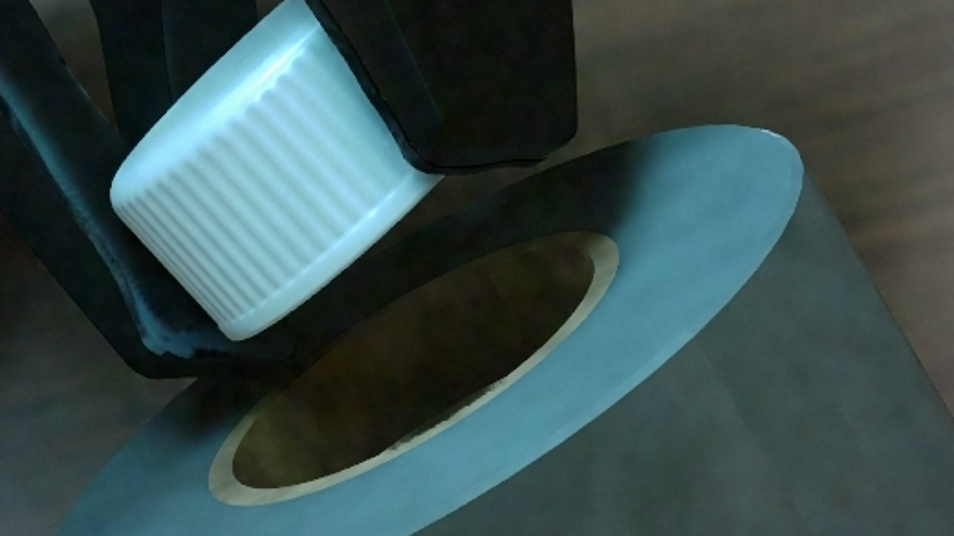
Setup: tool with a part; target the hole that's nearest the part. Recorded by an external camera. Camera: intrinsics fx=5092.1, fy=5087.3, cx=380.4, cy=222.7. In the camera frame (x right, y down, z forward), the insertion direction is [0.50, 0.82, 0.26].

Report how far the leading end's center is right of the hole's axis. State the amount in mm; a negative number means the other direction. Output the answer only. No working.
4
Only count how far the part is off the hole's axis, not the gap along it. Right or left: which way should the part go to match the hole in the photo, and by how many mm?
Left, 4 mm
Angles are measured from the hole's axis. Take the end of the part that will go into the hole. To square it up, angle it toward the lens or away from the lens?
Away from the lens
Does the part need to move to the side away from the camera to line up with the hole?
No
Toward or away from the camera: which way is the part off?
Away from the camera
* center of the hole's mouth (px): [412, 365]
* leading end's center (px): [378, 203]
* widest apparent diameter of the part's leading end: 401 px
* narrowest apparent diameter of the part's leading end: 53 px
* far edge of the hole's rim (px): [382, 316]
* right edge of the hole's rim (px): [590, 256]
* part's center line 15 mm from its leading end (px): [243, 60]
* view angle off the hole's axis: 73°
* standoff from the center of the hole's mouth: 11 mm
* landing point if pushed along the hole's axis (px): [449, 320]
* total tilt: 14°
